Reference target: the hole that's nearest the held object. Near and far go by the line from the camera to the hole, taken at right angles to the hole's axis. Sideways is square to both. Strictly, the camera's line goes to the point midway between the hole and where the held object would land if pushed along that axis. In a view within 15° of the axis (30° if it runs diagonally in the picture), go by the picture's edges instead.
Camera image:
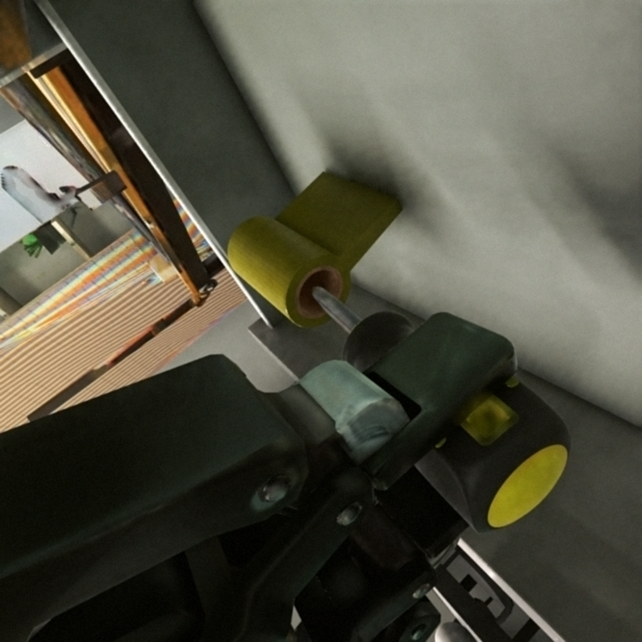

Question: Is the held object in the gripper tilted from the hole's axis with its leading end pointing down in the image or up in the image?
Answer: Up
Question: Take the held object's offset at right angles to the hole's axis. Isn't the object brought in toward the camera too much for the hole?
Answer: Yes
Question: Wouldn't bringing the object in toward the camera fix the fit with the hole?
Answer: No
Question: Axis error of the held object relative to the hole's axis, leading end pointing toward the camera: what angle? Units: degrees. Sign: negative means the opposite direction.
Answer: -5
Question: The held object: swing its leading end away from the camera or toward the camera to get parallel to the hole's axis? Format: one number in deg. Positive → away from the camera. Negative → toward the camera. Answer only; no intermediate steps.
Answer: -5
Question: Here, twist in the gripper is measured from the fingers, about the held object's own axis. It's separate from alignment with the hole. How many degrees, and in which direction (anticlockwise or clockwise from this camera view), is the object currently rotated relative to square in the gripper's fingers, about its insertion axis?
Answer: 10°, anticlockwise
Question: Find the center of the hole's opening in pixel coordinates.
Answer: [319, 292]
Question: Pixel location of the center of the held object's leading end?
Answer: [313, 288]
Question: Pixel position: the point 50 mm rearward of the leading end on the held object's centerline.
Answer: [389, 359]
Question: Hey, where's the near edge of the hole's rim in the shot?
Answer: [304, 281]
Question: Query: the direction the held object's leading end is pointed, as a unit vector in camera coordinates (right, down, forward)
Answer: [-0.45, -0.46, 0.76]
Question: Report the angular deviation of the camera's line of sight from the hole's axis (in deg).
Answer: 43°
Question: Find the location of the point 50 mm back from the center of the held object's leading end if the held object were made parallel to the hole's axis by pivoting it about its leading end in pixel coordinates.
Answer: [405, 355]
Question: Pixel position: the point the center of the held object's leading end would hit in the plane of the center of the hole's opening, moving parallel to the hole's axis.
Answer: [301, 280]
